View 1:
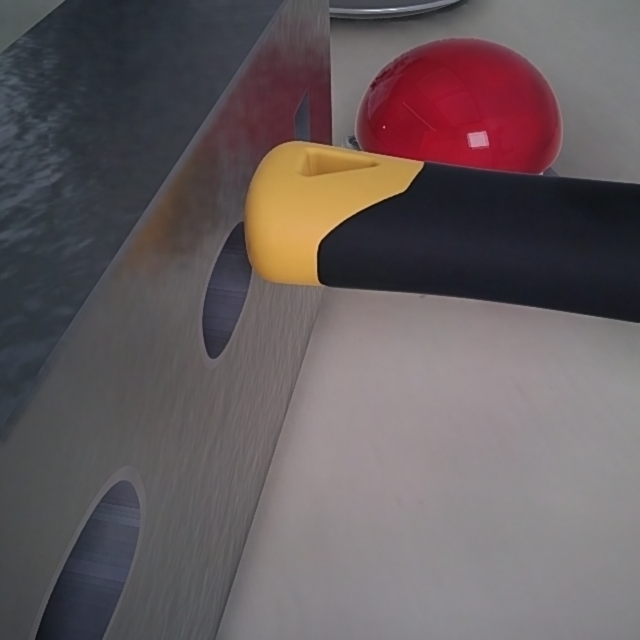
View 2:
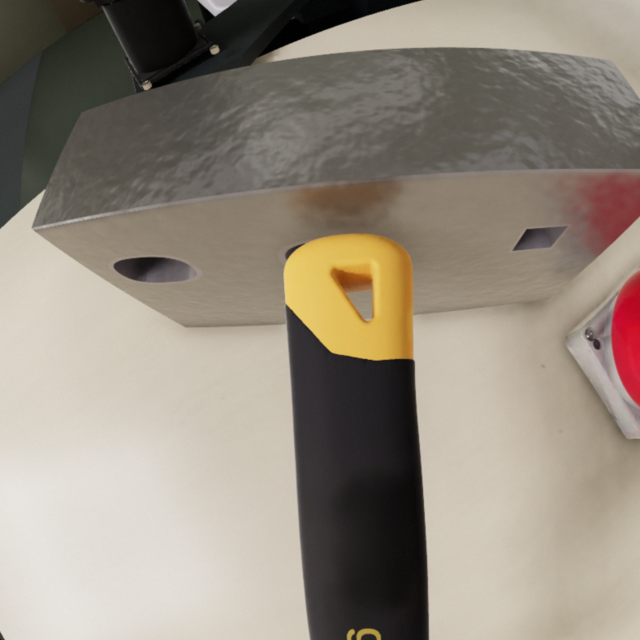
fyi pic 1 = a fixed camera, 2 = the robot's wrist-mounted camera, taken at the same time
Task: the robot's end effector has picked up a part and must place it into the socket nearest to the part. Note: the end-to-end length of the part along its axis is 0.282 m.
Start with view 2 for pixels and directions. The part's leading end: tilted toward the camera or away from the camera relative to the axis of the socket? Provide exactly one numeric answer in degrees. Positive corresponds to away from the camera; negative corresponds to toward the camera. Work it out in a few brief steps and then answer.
If it were straight, the part would be seen about 63° from end-on
It's seen about 64° from end-on
Its tail end leans 64 - 63 = 1° away from the camera, so its leading end points toward the camera
Answer: -1
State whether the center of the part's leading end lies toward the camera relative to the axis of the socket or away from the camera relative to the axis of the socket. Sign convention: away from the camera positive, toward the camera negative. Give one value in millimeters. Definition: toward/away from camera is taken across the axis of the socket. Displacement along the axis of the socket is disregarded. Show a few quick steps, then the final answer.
View 2: leading end at (346, 245), socket at (338, 255)
View 1: leading end at (254, 207), socket at (229, 287)
Let g be the gap along the axis, d the offset away from view 2's camera, and s the offset to the right in view 2
s ≈ 2.8 mm
In view 2 it looks -2.8 mm out along the axis: 0.9 g + 0.43 d - 0.01 s = -2.8
In view 1 it looks -18.1 mm across the axis (down is positive): 0.79 d - 0.61 s = -18.1
Solving: g = 6.8 mm, d = -20.7 mm
Answer: -20.7
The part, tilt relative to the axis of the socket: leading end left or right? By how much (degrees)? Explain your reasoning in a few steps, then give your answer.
Leading end at (346, 245)
50 mm back along its center line: (358, 424)
If it were straight, that would be at (356, 424)
The difference has a component of 1.5 px right
At about 3.99 px/mm, that's 1.5 / 3.99 = 0.4 mm
Its tail end leans asin(0.4 / 50) = 0° that way
Answer: 0 degrees
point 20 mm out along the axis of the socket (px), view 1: (313, 298)
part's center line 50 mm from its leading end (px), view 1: (488, 231)
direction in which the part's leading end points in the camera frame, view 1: [-0.98, -0.13, 0.16]
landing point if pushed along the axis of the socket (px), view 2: (345, 225)
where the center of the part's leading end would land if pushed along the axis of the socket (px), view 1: (225, 204)
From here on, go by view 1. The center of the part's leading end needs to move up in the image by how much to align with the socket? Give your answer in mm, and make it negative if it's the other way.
-18.7
